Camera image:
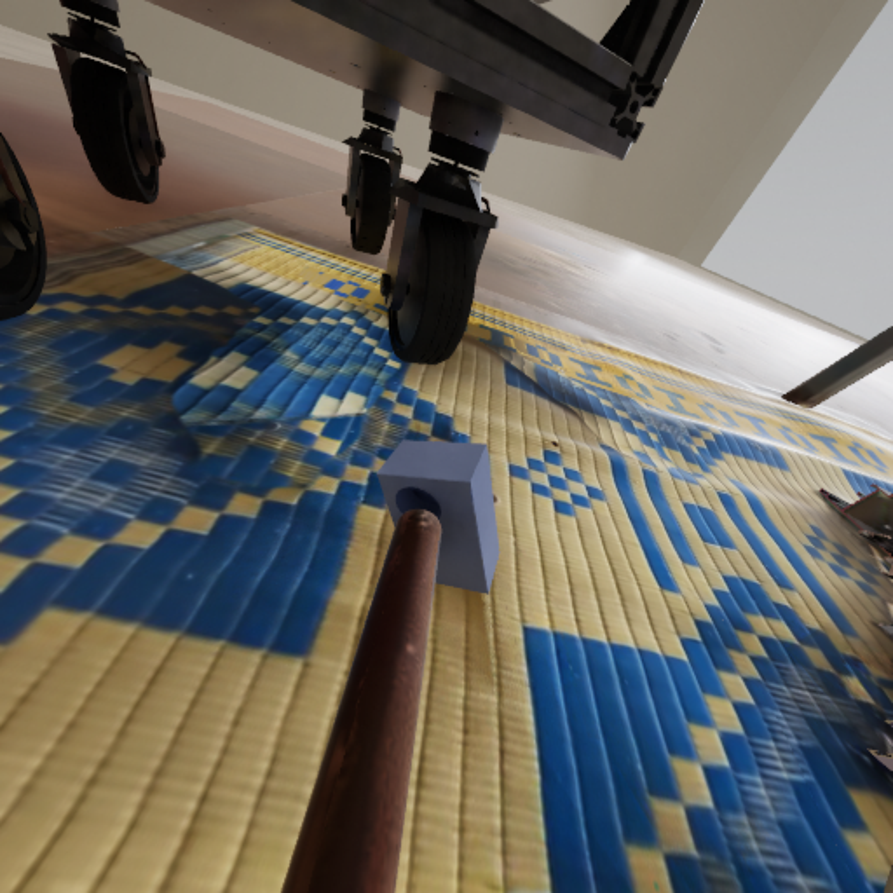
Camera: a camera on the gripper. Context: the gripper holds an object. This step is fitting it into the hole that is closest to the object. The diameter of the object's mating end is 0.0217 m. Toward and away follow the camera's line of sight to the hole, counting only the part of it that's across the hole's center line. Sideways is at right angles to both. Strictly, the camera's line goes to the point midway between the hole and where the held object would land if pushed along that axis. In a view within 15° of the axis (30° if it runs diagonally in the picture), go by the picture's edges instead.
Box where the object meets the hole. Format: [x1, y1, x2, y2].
[270, 420, 530, 680]
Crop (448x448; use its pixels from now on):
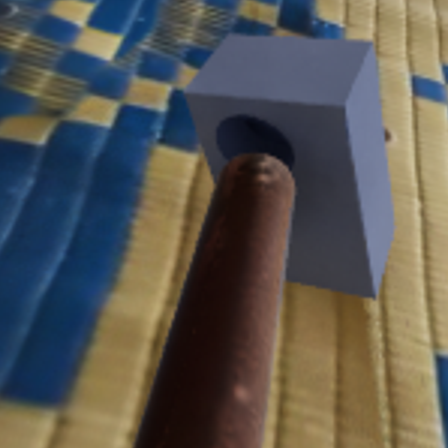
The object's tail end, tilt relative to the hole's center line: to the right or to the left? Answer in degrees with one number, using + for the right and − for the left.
10
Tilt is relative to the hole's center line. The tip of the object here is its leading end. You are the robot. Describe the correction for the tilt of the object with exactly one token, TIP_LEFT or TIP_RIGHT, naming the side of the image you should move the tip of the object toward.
TIP_RIGHT
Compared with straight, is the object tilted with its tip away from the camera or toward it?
It's tilted with its tip away from the camera.
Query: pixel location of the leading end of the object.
(257, 181)
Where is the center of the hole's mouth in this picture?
(254, 148)
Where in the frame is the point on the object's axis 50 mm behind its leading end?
(221, 343)
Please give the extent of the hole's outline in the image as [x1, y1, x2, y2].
[215, 114, 294, 179]
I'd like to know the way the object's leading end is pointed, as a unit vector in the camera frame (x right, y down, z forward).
[0.08, -0.45, 0.89]
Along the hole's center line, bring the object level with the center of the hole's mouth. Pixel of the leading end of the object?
(269, 158)
